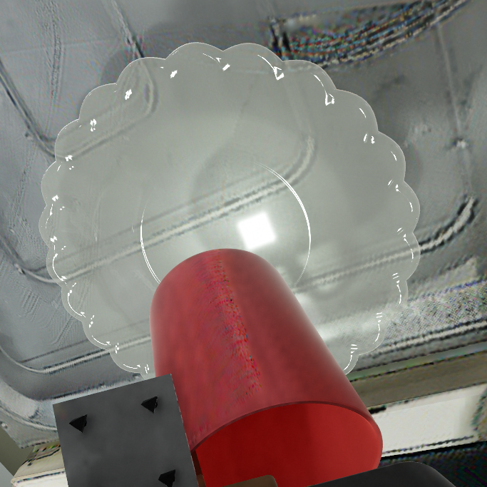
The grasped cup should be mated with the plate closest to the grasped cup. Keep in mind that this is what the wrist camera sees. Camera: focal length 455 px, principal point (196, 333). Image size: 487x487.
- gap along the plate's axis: 34 mm
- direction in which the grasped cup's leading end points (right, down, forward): [-0.17, -0.60, 0.78]
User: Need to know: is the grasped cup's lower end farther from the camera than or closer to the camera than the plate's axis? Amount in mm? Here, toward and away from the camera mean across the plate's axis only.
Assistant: 7 mm farther
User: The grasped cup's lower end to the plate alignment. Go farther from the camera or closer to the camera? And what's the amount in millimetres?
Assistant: 7 mm closer
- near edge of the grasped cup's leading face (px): (240, 247)
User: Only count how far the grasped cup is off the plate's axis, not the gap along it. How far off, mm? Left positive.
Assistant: -10 mm
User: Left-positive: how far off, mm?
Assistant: -10 mm
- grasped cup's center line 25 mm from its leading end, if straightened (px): (210, 334)
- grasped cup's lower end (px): (218, 309)
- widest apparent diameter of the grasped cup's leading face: 138 px
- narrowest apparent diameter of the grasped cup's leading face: 110 px
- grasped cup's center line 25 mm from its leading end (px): (229, 337)
